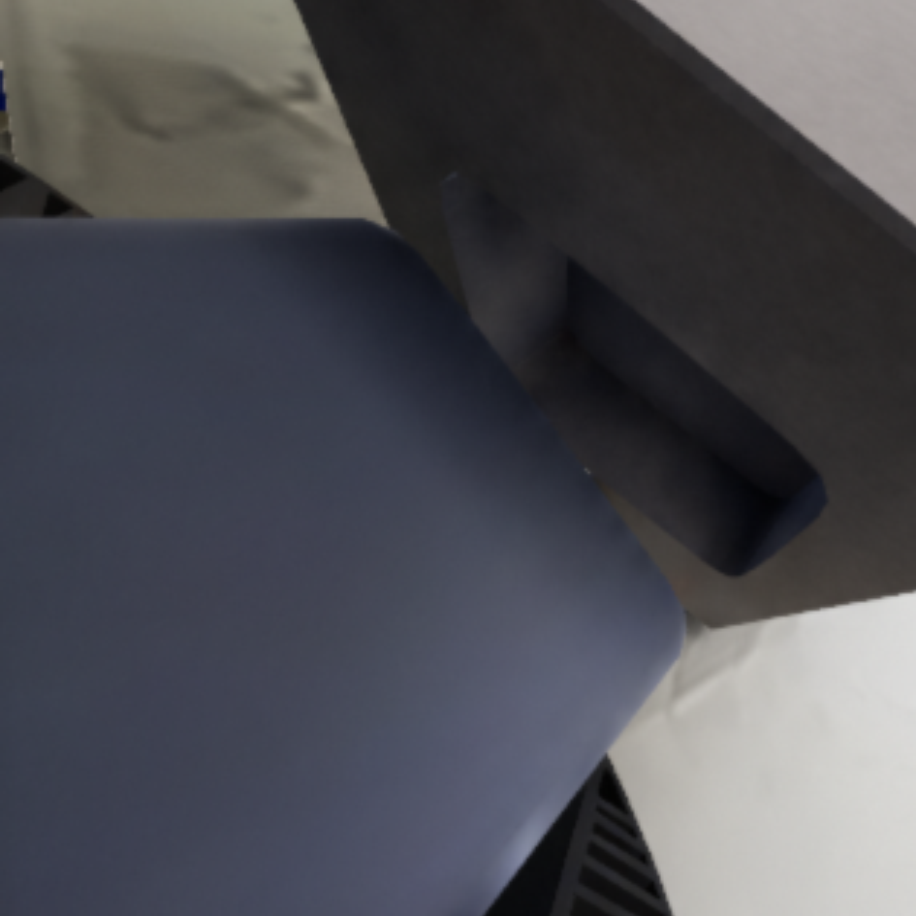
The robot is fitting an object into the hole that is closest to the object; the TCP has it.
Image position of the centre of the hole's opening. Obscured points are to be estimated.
(621, 430)

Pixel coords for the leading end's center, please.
(490, 515)

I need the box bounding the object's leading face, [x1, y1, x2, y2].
[338, 193, 739, 709]

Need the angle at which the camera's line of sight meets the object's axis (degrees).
66

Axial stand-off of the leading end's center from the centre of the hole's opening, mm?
21.6 mm

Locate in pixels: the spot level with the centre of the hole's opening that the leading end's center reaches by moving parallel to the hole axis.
(595, 417)

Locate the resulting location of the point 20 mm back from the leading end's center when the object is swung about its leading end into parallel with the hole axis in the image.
(358, 638)

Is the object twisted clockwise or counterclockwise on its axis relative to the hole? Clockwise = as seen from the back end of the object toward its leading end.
clockwise

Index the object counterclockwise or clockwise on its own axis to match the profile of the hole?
counterclockwise

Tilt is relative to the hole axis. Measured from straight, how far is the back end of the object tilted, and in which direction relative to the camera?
20°, toward the camera

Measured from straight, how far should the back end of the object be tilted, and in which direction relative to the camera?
20°, away from the camera

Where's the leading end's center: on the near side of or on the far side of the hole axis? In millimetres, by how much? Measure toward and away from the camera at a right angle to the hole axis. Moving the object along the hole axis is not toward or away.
4.0 mm to the far side

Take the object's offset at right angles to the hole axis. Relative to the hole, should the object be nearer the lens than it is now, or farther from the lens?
Nearer

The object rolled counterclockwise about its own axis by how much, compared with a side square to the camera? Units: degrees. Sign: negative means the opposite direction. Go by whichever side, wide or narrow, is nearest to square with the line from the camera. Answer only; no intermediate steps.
12

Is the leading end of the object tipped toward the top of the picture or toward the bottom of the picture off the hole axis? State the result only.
down

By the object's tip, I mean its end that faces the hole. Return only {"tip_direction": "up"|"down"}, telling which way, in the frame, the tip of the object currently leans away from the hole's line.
{"tip_direction": "down"}

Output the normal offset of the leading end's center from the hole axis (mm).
6.0
